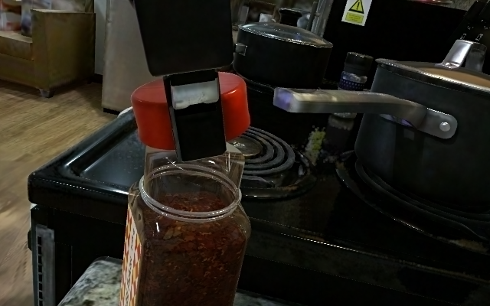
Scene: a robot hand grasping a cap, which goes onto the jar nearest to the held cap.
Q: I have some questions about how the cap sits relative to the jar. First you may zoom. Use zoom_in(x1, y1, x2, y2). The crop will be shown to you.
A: zoom_in(60, 10, 280, 230)
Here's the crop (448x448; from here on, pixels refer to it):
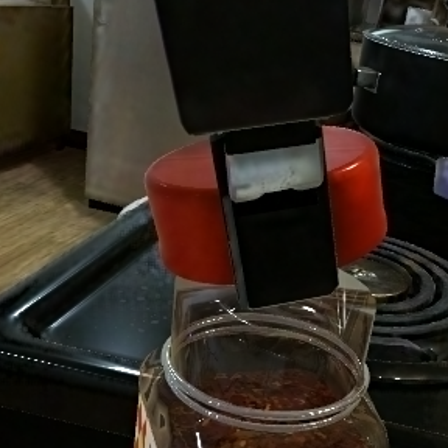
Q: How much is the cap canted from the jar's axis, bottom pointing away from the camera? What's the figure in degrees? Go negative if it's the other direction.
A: 2.6
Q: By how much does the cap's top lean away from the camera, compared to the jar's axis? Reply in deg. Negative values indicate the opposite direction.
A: -2.6
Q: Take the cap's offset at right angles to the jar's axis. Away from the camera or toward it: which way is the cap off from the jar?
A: away
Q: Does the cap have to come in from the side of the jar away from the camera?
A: Yes
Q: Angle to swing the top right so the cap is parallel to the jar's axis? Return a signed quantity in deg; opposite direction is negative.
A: 16.1
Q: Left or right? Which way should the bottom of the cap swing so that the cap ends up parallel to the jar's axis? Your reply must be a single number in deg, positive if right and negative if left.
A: -16.1
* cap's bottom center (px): (275, 239)
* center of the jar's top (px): (278, 288)
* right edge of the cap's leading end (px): (387, 227)
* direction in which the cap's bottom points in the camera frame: [0.09, 0.89, 0.44]
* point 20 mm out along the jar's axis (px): (289, 213)
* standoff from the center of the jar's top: 12 mm
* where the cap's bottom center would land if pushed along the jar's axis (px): (268, 281)
